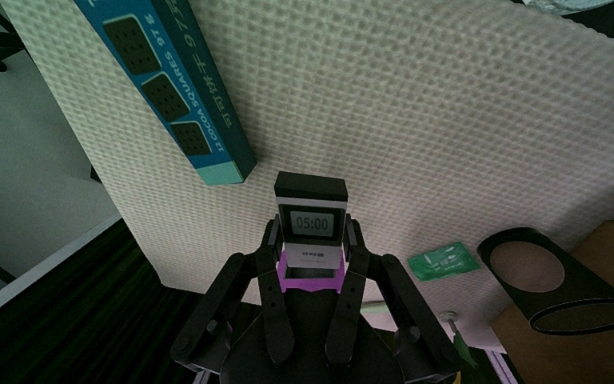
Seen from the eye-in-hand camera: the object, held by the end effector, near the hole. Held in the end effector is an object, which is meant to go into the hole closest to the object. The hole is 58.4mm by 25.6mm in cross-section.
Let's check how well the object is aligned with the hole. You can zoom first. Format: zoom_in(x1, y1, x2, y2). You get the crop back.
zoom_in(200, 150, 400, 350)
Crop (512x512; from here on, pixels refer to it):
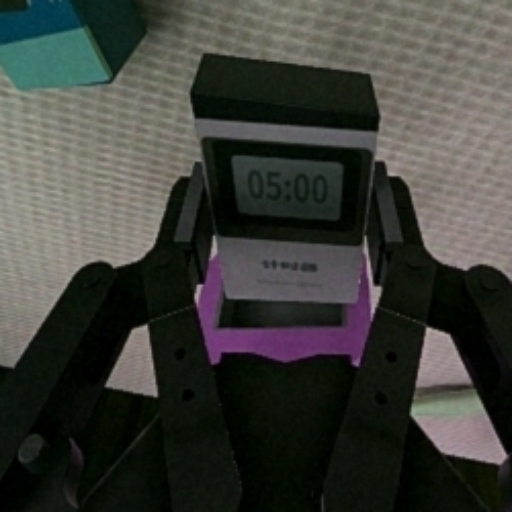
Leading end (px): (291, 278)
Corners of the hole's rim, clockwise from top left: (226, 280), (340, 275), (342, 325), (217, 328)
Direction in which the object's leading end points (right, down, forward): [0.00, 0.80, 0.60]
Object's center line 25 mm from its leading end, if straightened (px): (280, 240)
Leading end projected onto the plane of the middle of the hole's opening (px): (302, 314)
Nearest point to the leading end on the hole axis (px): (268, 265)
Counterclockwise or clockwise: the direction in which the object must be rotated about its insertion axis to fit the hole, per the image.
clockwise
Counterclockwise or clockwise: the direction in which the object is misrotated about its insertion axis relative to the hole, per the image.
counterclockwise
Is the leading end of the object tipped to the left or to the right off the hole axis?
Left
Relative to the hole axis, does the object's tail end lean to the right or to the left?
Right
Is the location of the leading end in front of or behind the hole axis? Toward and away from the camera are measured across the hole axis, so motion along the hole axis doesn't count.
In front
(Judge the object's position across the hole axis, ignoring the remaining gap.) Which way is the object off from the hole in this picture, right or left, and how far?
Right, 8 mm
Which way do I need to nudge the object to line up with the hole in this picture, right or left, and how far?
Left, 8 mm
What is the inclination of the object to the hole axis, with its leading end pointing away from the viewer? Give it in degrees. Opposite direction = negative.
5
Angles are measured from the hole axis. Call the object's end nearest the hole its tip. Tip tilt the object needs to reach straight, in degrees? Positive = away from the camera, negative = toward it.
-5°
